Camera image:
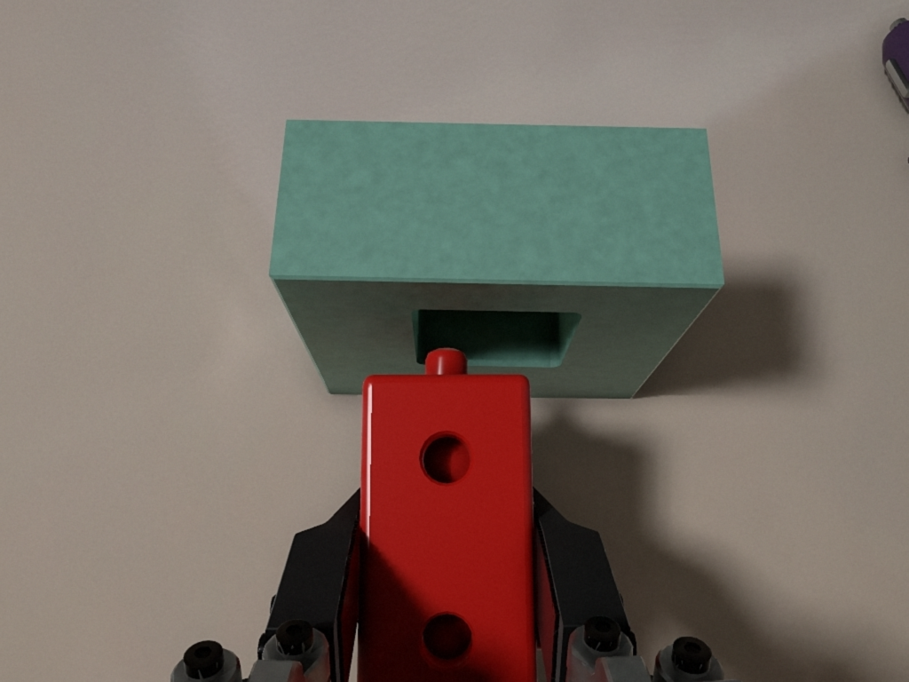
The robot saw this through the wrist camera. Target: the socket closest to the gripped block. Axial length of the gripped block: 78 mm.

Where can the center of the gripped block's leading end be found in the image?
(446, 349)
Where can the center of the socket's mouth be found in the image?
(492, 341)
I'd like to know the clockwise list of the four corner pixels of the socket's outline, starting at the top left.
(410, 309), (583, 312), (559, 367), (416, 364)
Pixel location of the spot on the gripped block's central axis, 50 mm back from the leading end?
(446, 574)
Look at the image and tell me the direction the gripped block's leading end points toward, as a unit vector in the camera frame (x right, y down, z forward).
[0.00, -0.98, 0.20]
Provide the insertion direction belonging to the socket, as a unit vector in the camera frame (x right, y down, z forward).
[0.02, -0.94, 0.35]
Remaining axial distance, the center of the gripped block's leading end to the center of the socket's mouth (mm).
3.6 mm
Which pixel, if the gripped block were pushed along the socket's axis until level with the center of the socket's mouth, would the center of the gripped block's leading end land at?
(446, 335)
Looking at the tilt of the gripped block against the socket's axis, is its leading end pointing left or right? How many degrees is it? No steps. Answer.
left, 1 degree
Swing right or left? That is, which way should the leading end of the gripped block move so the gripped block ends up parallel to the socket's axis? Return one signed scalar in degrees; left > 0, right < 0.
-1
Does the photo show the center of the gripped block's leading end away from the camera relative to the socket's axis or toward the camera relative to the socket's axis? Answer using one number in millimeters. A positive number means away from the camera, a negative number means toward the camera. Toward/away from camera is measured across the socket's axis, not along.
-3.4
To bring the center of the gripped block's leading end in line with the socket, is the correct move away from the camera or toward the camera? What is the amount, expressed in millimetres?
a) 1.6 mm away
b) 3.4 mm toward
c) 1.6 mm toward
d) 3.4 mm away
d
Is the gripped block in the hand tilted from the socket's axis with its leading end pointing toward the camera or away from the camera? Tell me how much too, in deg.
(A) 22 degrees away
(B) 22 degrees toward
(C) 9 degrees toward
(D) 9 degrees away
C
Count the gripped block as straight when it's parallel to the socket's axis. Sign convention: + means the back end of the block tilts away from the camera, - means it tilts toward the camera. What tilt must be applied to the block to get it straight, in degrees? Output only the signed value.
-9
